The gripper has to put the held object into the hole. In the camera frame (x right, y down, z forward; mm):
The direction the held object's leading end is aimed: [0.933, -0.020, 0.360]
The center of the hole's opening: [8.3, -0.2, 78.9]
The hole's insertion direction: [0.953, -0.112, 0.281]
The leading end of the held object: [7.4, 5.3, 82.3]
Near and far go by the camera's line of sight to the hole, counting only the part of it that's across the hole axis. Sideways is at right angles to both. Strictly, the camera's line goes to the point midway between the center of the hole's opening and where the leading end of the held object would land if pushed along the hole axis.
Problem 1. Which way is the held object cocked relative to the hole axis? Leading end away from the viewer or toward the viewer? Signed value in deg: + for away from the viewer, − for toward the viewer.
5.1
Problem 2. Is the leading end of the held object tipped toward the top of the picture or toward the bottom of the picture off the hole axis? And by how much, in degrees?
Down, 4.8 degrees
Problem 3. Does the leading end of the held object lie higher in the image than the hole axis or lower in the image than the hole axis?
Lower
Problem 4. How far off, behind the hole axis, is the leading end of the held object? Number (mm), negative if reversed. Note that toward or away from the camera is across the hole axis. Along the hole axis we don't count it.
3.9
